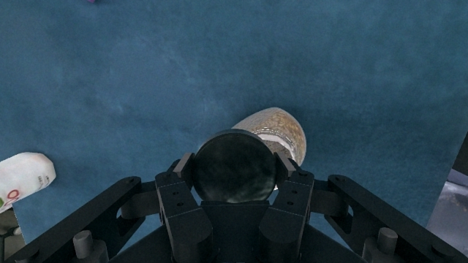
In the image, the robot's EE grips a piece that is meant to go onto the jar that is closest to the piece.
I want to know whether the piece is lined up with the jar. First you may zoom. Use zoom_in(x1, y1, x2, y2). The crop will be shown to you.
zoom_in(150, 30, 340, 220)
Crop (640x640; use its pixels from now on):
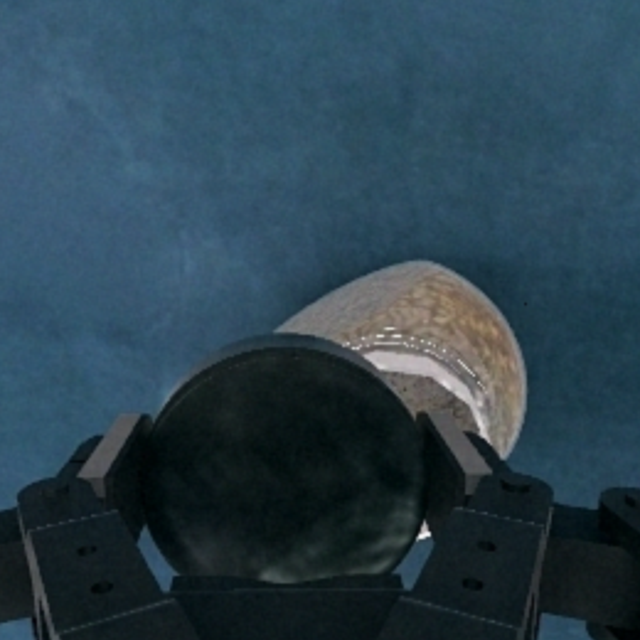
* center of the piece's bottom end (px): (284, 462)
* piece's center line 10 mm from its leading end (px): (284, 481)
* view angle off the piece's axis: 24 deg
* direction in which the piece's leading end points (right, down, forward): [-0.01, -0.23, 0.97]
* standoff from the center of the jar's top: 30.0 mm
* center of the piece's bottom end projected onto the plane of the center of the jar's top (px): (294, 411)

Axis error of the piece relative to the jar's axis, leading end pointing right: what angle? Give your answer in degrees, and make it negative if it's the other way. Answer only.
-6

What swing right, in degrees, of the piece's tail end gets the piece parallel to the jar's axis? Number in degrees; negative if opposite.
-6

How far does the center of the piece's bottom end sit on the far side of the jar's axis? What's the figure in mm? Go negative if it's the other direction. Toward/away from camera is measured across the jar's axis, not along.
-13.7

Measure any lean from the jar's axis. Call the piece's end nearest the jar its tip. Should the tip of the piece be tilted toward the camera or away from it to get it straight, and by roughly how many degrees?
Toward the camera, 4°

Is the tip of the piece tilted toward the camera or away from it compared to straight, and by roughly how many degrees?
Away from the camera, 4°
